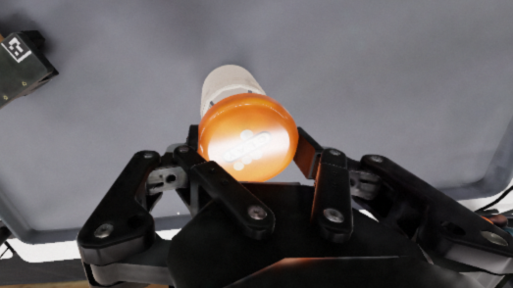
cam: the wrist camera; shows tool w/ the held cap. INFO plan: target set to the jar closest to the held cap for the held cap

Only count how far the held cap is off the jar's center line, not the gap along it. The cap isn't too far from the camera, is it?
No, it isn't.
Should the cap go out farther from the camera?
Yes
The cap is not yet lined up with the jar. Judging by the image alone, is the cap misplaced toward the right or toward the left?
Toward the right
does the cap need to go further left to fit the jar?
yes
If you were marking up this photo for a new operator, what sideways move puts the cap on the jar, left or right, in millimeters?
Left, 1.6 mm
